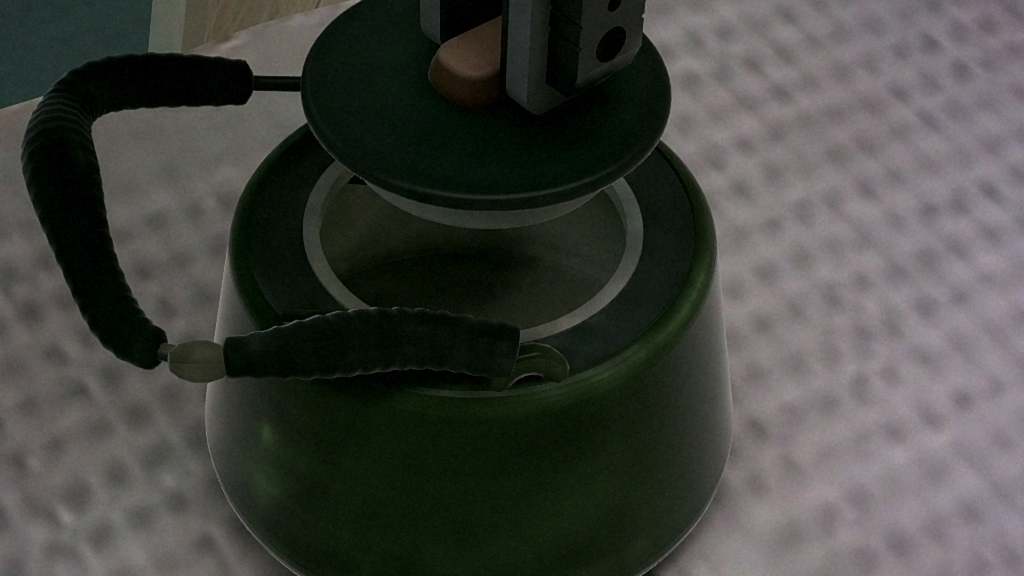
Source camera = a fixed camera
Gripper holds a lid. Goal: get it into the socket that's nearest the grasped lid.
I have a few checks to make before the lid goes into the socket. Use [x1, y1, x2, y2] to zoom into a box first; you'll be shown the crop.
[270, 0, 800, 530]
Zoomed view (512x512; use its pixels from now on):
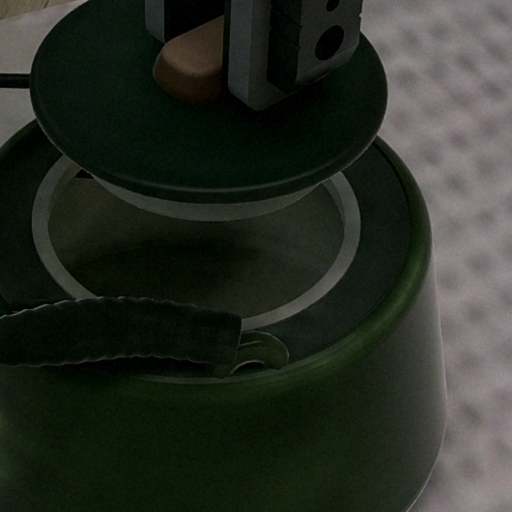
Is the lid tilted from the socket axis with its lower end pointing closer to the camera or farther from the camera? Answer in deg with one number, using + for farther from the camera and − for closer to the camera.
-1.5
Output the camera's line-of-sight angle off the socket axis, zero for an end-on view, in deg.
46.9
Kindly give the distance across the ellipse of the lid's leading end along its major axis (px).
268
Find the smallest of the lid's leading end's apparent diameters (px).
170
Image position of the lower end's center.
x=207, y=135
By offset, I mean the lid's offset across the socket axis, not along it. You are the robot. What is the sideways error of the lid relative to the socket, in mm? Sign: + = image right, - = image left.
+1.6 mm
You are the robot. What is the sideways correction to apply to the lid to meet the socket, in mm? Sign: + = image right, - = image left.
-1.6 mm
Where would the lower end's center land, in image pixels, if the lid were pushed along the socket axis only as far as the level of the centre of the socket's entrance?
x=205, y=206
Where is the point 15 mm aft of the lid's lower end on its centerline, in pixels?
x=209, y=67
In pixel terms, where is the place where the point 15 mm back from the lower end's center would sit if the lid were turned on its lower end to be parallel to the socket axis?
x=208, y=68
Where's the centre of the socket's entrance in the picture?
x=196, y=215
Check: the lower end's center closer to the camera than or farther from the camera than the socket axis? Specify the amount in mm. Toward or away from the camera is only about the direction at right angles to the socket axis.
2.6 mm farther
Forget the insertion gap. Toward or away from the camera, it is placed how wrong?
Too far away from the camera
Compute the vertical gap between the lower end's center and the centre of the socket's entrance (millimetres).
16.9
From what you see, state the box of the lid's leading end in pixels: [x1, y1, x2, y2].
[73, 54, 340, 224]
